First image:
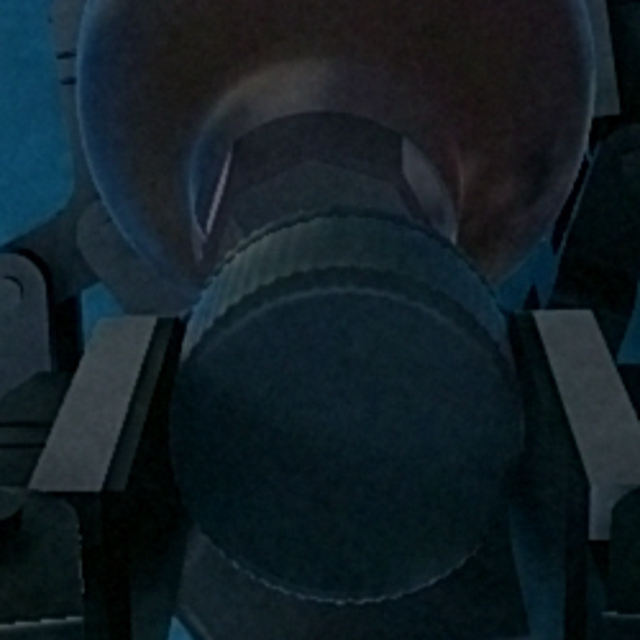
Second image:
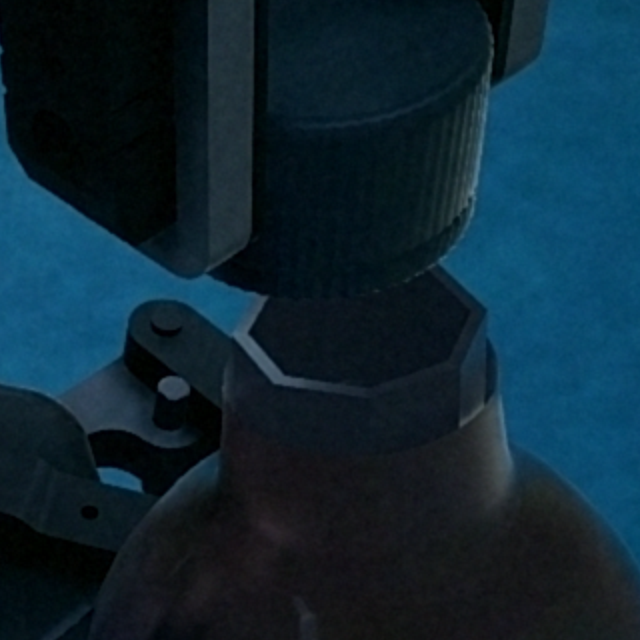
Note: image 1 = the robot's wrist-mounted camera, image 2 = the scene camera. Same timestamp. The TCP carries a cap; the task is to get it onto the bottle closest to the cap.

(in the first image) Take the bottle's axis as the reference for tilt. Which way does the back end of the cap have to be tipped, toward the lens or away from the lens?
Away from the lens

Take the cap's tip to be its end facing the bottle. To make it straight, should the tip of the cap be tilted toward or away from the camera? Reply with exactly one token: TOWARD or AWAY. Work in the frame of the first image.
TOWARD

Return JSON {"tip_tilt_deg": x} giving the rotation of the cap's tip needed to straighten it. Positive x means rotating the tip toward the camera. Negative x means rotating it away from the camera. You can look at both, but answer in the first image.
{"tip_tilt_deg": 8}

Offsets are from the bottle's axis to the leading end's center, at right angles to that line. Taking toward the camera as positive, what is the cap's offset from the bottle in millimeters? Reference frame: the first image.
-3 mm

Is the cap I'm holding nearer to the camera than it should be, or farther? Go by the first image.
It's farther than it should be.

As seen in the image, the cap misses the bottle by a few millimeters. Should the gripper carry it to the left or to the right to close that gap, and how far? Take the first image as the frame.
To the left, 3 mm

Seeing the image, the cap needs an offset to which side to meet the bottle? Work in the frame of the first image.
The left
